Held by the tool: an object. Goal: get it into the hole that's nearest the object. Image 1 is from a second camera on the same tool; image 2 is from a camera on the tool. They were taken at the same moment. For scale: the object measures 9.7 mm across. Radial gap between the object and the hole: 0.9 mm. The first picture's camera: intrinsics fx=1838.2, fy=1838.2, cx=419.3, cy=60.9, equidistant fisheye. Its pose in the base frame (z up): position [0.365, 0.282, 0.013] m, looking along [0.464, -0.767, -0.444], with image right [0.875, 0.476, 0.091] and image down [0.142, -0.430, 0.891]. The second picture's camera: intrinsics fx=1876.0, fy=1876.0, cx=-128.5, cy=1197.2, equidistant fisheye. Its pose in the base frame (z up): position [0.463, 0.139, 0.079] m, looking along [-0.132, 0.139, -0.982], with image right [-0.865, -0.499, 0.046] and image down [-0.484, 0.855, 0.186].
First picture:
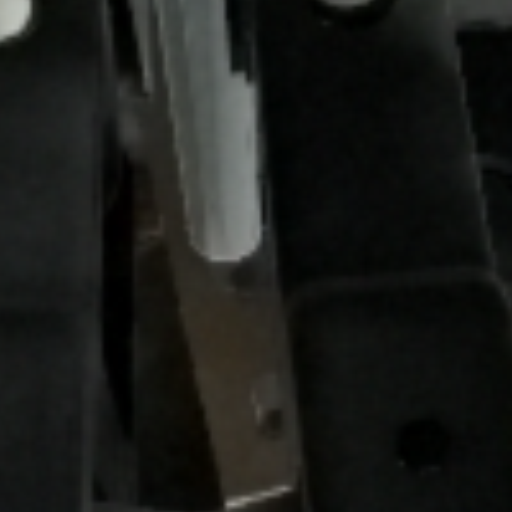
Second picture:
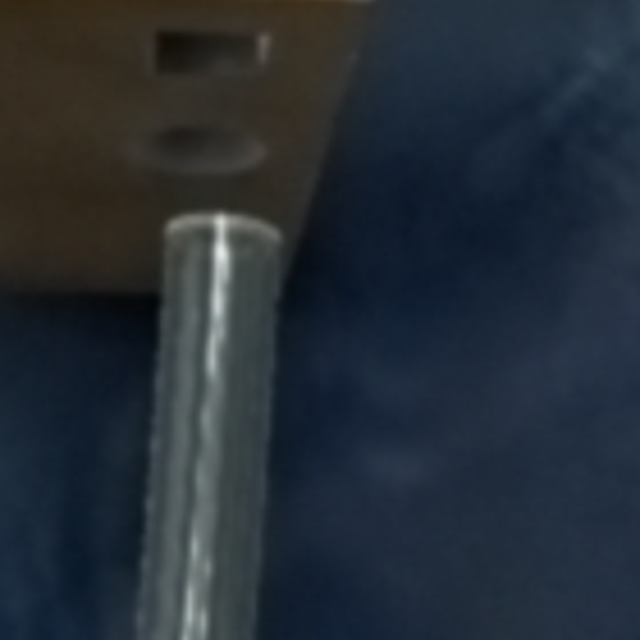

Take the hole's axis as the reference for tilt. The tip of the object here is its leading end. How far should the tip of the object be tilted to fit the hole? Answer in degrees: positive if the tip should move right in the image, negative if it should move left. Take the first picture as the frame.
+4.2°

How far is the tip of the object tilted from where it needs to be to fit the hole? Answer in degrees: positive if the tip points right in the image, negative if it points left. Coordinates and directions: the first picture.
-4.2°

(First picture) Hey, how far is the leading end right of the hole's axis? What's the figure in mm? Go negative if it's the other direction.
-2.1

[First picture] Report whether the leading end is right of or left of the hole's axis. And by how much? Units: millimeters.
left, 2.1 mm
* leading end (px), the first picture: (225, 226)
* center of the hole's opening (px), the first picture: (249, 255)
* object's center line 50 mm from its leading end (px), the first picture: (208, 55)
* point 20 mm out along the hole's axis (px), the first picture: (233, 200)
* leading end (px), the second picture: (223, 232)
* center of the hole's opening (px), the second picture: (198, 152)
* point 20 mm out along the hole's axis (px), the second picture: (201, 367)
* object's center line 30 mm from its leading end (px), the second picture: (200, 562)
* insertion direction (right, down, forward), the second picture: [0.01, -0.98, -0.19]
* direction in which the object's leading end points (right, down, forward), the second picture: [0.08, -0.98, -0.18]
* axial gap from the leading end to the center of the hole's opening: 6.9 mm
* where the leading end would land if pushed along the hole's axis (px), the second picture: (222, 161)
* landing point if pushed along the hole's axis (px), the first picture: (230, 245)
